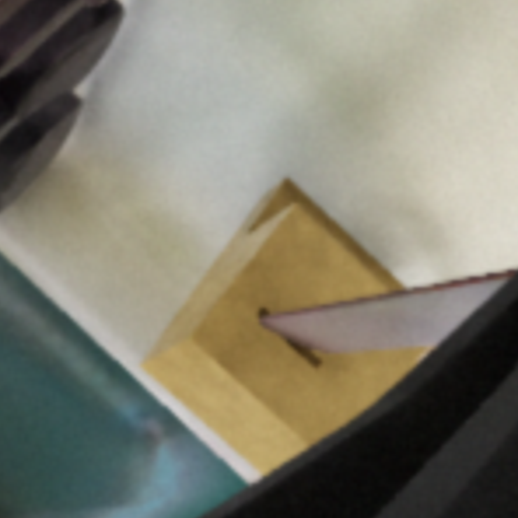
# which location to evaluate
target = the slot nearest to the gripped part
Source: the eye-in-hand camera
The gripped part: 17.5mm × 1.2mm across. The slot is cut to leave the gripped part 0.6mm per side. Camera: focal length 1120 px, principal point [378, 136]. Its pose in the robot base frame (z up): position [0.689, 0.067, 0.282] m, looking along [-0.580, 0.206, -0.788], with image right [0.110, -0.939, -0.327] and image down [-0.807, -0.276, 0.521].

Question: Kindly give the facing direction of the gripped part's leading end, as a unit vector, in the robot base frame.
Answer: [-0.73, 0.51, -0.47]
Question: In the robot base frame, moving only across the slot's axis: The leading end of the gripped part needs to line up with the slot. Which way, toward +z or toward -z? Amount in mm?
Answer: 4.1 mm -z
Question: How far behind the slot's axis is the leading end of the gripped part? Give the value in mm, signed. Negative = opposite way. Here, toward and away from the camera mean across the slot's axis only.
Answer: -5.1
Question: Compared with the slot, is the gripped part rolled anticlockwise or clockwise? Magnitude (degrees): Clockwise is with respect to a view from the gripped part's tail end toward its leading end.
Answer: 18.1° anticlockwise
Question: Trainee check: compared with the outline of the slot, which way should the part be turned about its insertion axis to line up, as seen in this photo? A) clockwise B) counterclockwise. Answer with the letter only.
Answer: A
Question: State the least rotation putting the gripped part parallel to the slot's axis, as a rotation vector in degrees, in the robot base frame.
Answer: [7, 10, 1]
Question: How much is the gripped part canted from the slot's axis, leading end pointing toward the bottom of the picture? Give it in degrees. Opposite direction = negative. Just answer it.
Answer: -5.8
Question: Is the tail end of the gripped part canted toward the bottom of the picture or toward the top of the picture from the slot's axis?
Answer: down
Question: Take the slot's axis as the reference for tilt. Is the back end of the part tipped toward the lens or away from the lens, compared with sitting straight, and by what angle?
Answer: Toward the lens, 10.4°
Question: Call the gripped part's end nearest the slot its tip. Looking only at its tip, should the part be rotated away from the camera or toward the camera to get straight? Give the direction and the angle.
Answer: Toward the camera, 10.4°
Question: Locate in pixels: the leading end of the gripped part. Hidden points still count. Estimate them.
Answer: [286, 336]
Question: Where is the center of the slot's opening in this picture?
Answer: [289, 338]
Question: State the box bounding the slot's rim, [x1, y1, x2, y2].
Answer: [256, 306, 322, 370]
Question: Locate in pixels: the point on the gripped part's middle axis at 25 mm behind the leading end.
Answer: [328, 331]
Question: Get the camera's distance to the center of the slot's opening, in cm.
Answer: 25.5 cm
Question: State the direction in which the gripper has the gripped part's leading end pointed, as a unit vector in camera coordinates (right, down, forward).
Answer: [-0.40, 0.20, 0.89]
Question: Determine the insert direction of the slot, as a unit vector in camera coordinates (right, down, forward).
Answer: [-0.50, 0.35, 0.79]
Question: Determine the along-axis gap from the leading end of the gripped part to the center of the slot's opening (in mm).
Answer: 8.3
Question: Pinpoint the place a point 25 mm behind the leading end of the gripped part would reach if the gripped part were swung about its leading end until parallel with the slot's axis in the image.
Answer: [342, 310]
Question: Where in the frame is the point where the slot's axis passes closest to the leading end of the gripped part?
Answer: [306, 330]
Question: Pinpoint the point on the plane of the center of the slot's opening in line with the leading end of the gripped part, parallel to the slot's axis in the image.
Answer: [270, 344]
